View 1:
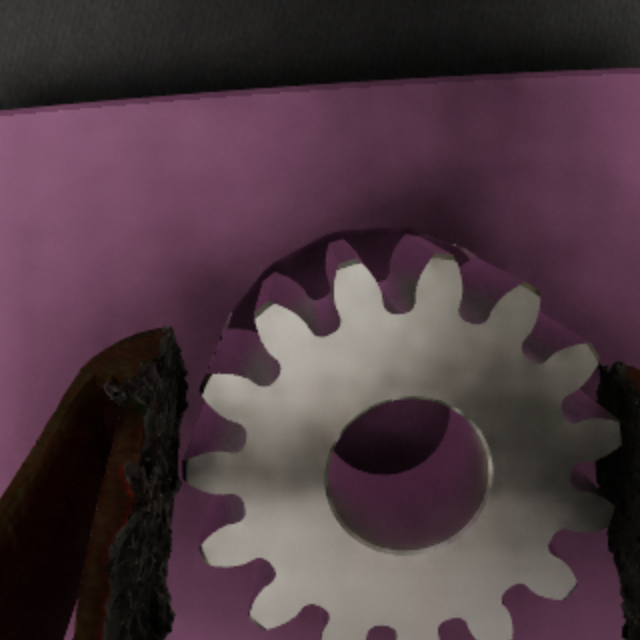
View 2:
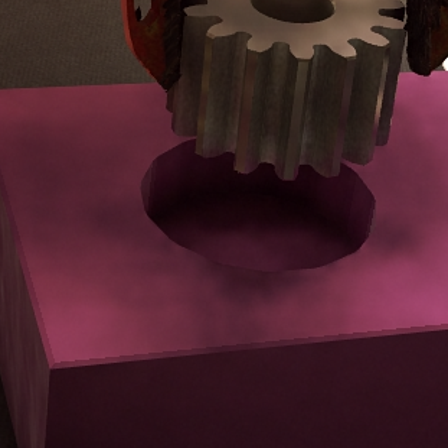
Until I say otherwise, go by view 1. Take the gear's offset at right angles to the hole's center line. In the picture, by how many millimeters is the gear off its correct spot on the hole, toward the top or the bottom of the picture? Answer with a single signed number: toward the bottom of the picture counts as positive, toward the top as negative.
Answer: -2.2 mm
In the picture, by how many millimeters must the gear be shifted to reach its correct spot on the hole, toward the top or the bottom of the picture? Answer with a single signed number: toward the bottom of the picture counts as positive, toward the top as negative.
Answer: +2.2 mm
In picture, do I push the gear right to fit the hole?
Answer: Yes
